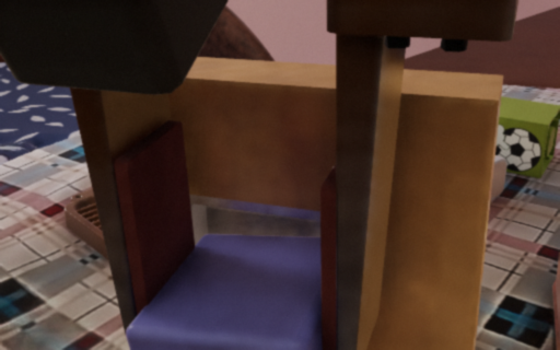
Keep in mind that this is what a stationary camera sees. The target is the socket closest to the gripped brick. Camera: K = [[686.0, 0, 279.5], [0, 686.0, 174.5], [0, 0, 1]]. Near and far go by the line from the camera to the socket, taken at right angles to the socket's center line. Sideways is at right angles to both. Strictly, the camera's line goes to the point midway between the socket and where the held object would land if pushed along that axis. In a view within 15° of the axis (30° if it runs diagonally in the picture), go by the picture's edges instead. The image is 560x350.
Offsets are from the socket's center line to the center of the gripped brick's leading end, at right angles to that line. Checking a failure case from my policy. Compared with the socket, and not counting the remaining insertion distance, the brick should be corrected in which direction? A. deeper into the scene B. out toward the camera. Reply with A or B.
A
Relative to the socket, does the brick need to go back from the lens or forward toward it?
Back from the lens, 3.3 mm.
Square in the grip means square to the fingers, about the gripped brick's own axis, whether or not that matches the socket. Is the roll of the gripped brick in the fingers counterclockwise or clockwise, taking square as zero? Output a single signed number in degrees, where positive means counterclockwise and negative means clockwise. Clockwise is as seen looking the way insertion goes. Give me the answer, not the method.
+8
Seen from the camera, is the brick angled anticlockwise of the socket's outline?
Yes
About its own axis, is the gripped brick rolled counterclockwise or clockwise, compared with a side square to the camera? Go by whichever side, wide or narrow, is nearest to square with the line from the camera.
counterclockwise
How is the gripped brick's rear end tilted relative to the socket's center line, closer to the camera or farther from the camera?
farther
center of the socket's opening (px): x=269, y=257
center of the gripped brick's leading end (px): x=282, y=267
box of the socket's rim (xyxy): [185, 202, 355, 314]
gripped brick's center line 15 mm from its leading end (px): x=260, y=303
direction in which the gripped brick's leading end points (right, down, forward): [0.33, -0.43, 0.84]
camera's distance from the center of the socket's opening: 17.5 cm
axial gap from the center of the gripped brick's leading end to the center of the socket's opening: 4.5 mm
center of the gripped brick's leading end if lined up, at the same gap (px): x=262, y=266
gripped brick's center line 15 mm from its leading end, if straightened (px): x=260, y=301
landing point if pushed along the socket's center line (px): x=288, y=258
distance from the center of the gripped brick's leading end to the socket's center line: 5.2 mm
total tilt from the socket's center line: 2°
